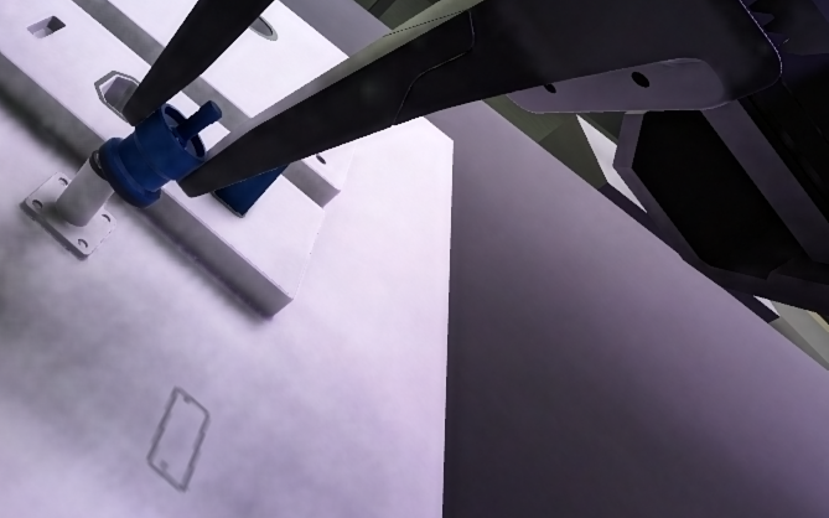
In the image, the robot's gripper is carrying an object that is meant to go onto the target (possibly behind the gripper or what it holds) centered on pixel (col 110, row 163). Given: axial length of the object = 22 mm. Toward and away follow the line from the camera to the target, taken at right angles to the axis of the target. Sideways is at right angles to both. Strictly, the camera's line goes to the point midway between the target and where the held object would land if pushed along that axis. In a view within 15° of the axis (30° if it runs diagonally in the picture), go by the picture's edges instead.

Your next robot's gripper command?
Swing the object's upper end 13 degrees to the left and 7 degrees toward the viewer, pivoting on its bottom. Move the object 3.7 mm to the left and 7.3 mm away from the viewer. Then slide it straight on.
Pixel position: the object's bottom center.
x=123, y=177
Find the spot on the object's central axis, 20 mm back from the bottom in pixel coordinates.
x=208, y=114
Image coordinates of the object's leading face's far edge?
x=131, y=164
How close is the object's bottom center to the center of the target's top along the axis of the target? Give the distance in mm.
3.7 mm
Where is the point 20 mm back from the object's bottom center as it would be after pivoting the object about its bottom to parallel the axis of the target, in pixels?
x=186, y=100
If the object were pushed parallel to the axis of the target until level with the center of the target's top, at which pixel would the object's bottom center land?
x=112, y=190
